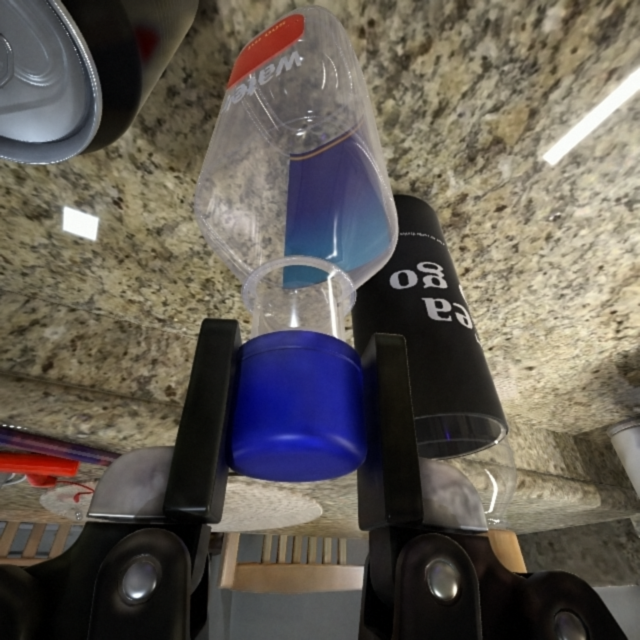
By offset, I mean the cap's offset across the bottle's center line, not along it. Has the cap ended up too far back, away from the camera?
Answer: No
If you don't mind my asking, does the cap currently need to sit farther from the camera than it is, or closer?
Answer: farther
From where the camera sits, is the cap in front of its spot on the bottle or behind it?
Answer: in front
